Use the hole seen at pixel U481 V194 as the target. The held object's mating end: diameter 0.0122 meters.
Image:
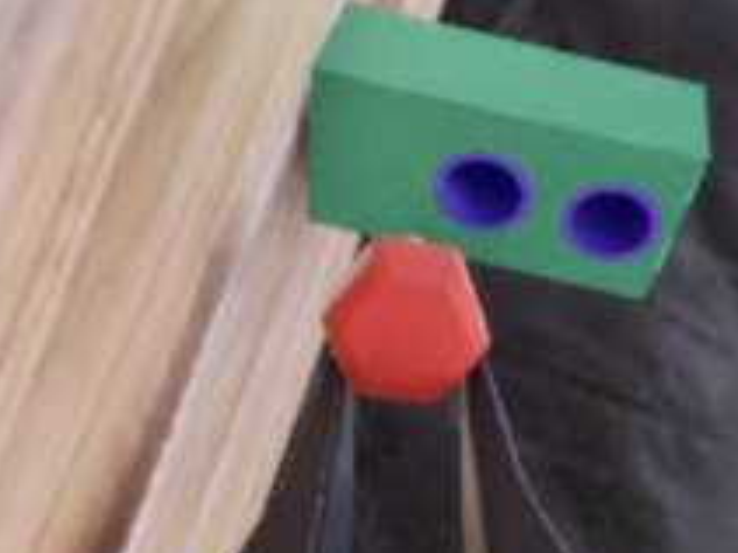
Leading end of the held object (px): [403, 264]
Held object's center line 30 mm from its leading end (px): [405, 325]
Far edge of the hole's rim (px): [472, 223]
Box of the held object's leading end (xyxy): [371, 233, 435, 293]
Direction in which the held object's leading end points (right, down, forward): [-0.08, -0.39, 0.92]
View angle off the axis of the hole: 39 degrees
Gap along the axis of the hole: 22.2 mm
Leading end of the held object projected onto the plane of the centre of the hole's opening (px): [426, 192]

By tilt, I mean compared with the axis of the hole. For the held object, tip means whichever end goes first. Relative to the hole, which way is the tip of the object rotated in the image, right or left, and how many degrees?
Left, 7 degrees

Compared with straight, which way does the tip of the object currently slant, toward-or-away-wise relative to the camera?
Away from the camera

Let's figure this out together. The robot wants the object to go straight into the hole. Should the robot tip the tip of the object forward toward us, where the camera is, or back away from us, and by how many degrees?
Forward toward us, 27 degrees.

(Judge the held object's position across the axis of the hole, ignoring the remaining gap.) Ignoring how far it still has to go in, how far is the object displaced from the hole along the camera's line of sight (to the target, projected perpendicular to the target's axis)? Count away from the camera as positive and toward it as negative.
+3.7 mm

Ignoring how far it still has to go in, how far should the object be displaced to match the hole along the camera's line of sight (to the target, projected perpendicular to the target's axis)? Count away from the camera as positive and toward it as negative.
-3.7 mm

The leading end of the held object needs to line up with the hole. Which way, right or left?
Right
